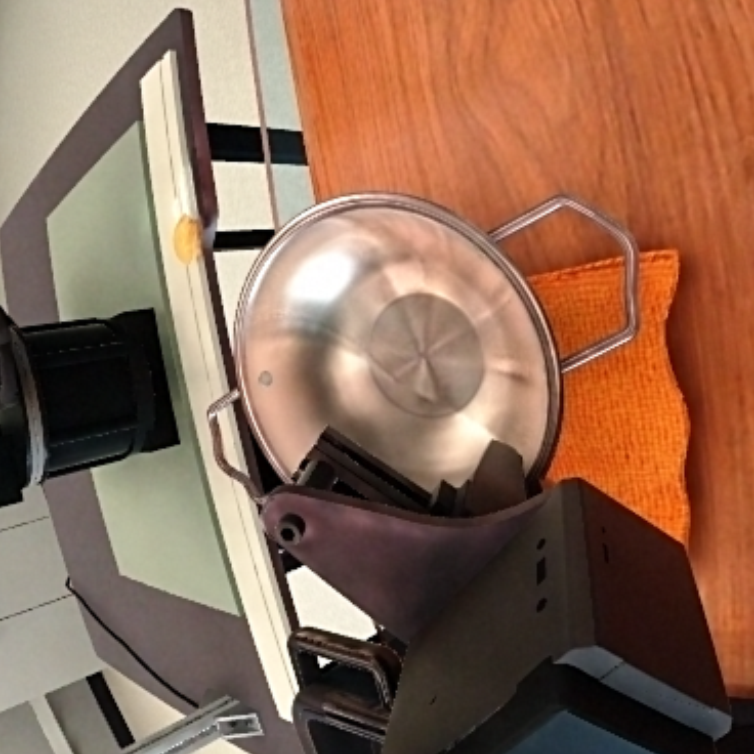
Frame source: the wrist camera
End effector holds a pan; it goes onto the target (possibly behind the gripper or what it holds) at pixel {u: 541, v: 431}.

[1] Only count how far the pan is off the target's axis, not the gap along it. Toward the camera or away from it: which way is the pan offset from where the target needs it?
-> Away

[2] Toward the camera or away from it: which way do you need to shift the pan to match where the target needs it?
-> Toward

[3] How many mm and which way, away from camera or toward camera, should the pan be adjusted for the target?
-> 8.2 mm toward the camera.

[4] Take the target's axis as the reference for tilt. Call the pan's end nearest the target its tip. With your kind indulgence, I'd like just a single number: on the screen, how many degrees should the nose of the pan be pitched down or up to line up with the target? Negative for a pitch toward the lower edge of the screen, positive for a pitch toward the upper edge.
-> -9°

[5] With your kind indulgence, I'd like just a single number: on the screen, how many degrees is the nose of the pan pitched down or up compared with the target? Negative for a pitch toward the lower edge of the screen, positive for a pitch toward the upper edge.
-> +9°

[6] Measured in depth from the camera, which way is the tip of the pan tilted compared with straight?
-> Away from the camera

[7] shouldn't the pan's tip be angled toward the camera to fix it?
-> yes

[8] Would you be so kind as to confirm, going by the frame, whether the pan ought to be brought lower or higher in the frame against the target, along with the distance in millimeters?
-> Lower, 34.8 mm
